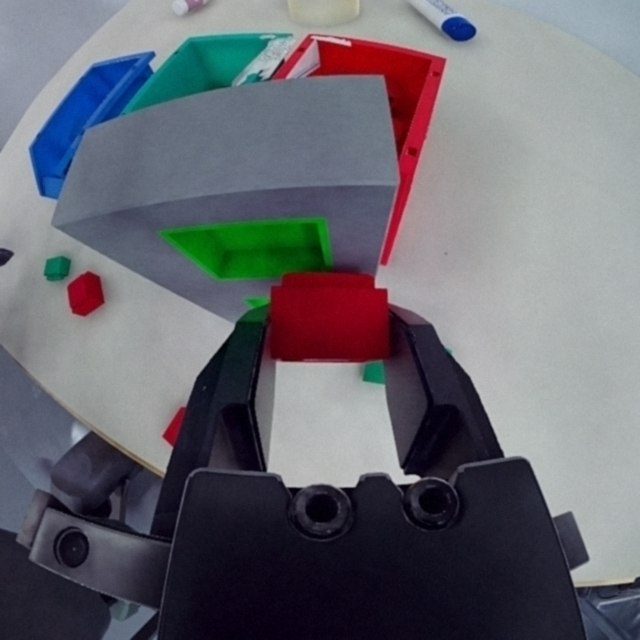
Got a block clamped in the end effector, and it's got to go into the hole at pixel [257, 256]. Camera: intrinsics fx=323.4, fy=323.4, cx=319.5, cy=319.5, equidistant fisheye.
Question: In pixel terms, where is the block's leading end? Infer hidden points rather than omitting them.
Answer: (326, 285)

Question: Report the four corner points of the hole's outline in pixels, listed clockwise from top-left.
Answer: (167, 234), (316, 222), (327, 275), (220, 278)

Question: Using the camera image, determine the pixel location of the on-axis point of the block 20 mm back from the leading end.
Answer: (326, 350)

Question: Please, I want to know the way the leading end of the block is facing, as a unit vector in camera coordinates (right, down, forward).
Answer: [0.01, -0.99, 0.16]

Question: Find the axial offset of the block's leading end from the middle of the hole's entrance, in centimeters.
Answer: 0.4 cm

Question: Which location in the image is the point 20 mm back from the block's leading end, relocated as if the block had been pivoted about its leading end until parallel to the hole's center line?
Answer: (325, 350)

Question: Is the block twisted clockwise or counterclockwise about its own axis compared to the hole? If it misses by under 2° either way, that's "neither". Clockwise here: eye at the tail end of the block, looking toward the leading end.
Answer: clockwise

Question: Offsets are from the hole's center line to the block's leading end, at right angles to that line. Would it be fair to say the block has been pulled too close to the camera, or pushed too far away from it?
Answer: pushed

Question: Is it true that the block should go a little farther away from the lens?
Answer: No

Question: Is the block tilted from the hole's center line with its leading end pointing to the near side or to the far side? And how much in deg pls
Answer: near side, 1°

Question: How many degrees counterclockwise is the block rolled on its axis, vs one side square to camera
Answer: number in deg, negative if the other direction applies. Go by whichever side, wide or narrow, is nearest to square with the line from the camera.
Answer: -3

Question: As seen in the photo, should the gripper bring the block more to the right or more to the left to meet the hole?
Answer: It should bring it more to the left.

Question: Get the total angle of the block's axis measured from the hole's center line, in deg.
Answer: 1°

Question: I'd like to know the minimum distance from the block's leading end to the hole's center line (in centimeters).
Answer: 2.4 cm
